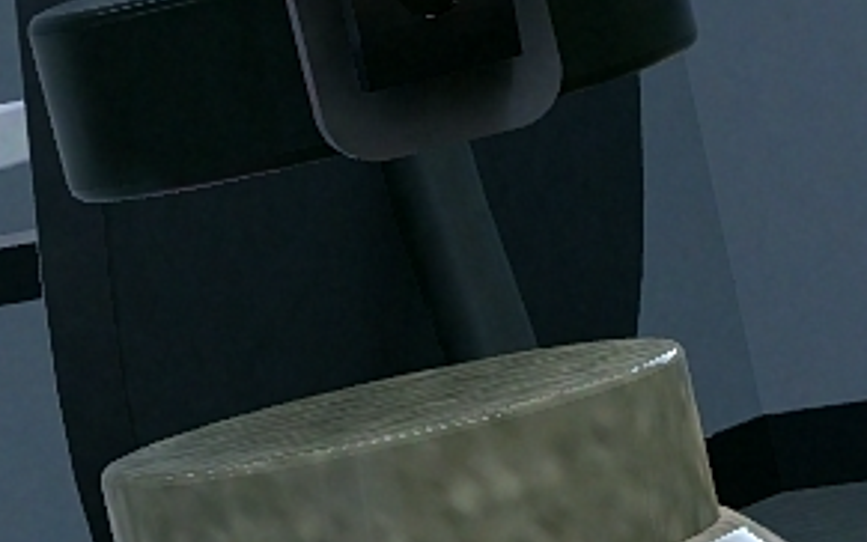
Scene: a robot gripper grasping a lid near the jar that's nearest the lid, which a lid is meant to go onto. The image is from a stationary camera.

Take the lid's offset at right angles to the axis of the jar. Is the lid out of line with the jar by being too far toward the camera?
No
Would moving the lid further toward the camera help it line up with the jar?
Yes
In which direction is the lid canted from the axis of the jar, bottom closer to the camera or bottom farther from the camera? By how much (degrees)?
0 degrees
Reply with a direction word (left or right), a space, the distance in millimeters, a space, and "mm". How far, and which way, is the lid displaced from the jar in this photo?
right 5.5 mm
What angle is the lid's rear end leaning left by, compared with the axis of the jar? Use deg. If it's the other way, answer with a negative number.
2
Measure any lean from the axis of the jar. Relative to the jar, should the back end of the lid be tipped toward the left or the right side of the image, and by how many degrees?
Toward the right side, 2 degrees
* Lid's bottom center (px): x=387, y=122
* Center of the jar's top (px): x=390, y=405
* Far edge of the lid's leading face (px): x=381, y=102
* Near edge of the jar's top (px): x=396, y=435
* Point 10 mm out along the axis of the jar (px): x=366, y=299
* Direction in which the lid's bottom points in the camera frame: [0.24, 0.96, 0.11]
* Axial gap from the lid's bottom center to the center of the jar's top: 24.4 mm
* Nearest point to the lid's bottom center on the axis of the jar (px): x=332, y=146
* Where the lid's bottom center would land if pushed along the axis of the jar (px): x=444, y=375
